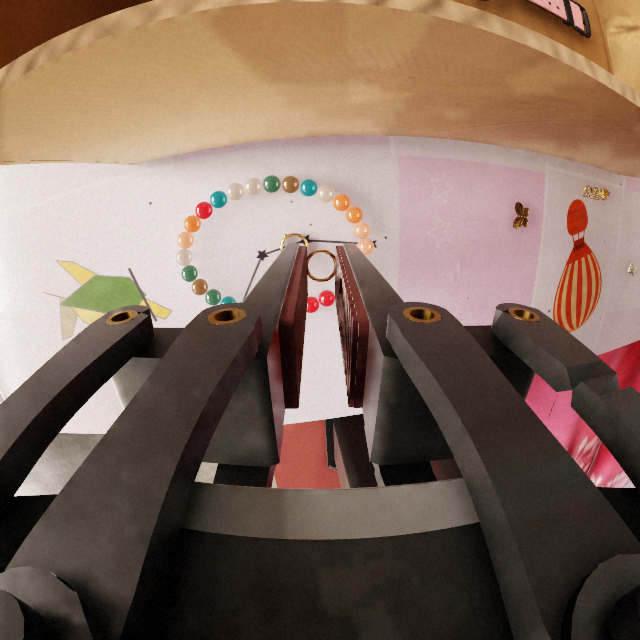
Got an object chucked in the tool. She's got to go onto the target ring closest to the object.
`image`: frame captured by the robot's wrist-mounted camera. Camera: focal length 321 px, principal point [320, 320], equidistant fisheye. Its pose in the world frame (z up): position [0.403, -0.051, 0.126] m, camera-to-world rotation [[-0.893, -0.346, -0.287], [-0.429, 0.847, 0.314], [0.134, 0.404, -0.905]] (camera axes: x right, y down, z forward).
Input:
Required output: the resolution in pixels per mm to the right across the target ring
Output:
2.3
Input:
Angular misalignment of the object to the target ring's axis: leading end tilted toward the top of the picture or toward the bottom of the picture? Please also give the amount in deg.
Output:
Unclear from this view: somewhere between 15 degrees up and 27 degrees down. I'd look again from closer, or from another side.
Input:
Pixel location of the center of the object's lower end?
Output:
[322, 265]
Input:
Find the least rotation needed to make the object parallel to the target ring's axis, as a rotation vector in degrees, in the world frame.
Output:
[-9, -13, 0]
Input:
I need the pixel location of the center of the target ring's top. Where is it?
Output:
[293, 246]
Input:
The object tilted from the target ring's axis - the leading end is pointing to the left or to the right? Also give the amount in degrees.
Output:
Can't tell exactly from this view: somewhere between 3 degrees left and 39 degrees right. A closer look or another angle would help.
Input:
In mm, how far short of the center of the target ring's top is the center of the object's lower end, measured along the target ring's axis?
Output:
Unclear from nearly end-on: probably 16 to 31 mm. A look from the side would help.
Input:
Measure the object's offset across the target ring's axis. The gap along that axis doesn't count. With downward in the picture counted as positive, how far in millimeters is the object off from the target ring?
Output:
+3.8 mm
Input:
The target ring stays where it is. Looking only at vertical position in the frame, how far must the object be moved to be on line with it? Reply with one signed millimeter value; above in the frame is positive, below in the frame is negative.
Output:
+3.8 mm
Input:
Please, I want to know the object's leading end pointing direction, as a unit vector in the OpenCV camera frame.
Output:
[0.00, -0.18, 0.98]
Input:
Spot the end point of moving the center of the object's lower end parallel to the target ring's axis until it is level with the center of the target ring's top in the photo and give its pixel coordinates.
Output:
[315, 253]
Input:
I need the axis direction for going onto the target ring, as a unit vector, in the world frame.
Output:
[0.00, 0.00, -1.00]
